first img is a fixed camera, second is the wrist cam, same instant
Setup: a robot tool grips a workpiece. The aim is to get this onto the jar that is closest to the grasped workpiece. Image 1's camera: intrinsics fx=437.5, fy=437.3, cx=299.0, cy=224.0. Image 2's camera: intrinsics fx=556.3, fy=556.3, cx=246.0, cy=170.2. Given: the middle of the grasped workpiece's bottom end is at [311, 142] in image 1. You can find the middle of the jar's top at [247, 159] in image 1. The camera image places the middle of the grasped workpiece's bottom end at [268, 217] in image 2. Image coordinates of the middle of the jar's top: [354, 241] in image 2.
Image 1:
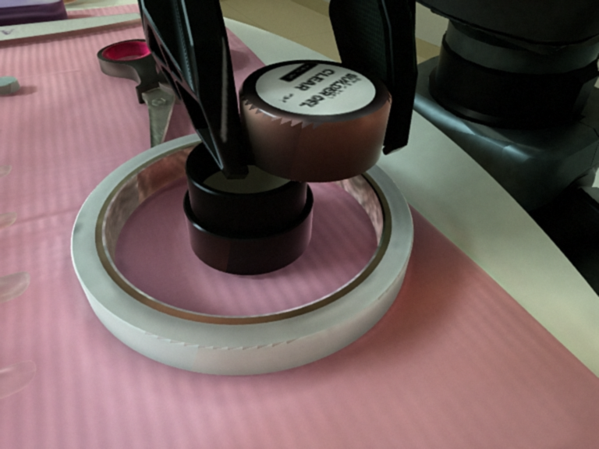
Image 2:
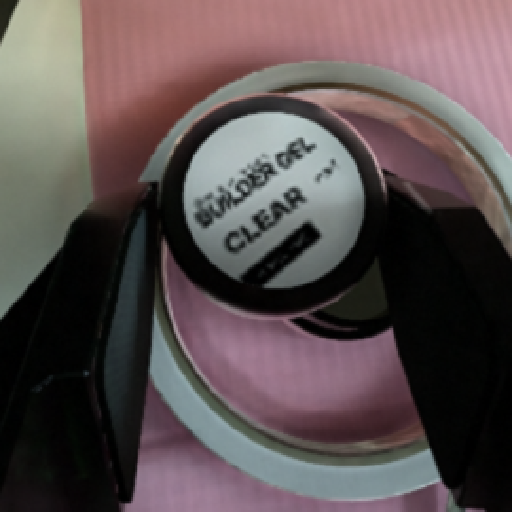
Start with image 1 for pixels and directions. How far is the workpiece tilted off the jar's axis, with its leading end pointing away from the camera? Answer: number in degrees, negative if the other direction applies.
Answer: 0.2
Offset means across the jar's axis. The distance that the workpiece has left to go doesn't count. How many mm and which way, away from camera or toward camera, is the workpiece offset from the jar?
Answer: 1 mm away from the camera.
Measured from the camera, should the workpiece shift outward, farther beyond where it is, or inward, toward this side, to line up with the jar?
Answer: Inward
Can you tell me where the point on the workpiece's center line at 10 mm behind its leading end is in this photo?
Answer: [313, 108]
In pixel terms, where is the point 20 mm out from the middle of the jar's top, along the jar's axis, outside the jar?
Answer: [242, 88]
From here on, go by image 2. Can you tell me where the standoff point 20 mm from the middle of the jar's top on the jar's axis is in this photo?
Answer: [383, 220]
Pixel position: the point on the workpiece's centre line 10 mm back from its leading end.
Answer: [272, 204]
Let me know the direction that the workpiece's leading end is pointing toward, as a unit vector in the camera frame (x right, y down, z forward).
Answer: [-0.03, 0.29, 0.96]
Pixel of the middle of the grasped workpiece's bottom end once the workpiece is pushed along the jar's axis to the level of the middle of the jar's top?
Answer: [266, 221]
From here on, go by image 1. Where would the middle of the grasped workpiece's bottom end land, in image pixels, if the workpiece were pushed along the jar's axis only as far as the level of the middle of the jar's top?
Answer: [310, 157]
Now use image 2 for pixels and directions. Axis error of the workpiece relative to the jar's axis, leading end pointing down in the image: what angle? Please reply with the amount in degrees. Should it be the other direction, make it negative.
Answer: 0.4
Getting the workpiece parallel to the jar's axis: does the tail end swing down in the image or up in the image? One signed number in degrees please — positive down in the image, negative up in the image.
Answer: 0.4
